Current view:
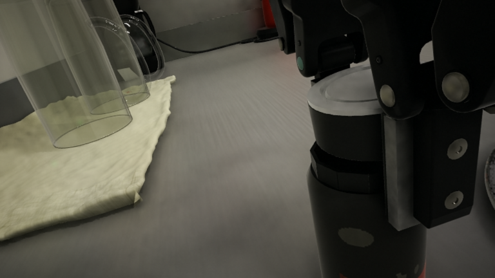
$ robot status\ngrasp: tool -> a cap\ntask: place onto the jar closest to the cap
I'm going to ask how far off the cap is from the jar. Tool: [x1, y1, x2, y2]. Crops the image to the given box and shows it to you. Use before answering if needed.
[265, 30, 495, 260]
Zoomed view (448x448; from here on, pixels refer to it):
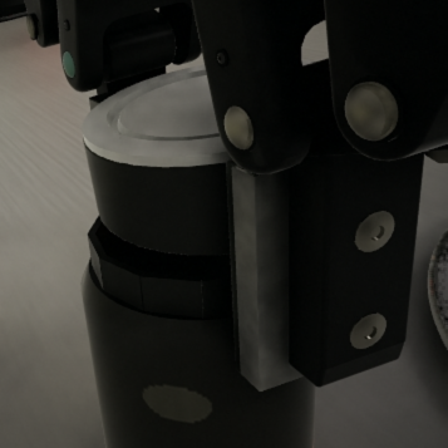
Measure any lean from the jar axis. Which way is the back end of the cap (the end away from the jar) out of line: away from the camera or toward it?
Toward it
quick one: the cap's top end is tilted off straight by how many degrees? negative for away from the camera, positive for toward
+2°
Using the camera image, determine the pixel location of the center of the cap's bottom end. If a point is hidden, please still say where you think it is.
[216, 190]
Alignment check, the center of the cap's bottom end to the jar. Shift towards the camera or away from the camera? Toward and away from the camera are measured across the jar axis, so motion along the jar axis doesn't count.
towards
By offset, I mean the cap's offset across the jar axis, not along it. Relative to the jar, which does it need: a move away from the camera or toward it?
toward
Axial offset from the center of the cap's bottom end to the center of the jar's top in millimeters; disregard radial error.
5.3 mm
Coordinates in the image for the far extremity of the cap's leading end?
[212, 143]
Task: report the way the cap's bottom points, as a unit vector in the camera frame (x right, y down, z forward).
[0.28, 0.86, 0.42]
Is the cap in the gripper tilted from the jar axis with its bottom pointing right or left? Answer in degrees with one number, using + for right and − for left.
3
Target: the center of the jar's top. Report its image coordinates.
[188, 225]
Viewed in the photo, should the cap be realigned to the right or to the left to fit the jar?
Left
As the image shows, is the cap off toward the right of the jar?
Yes
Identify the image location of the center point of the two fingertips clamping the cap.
[223, 301]
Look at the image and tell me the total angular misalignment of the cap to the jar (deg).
4
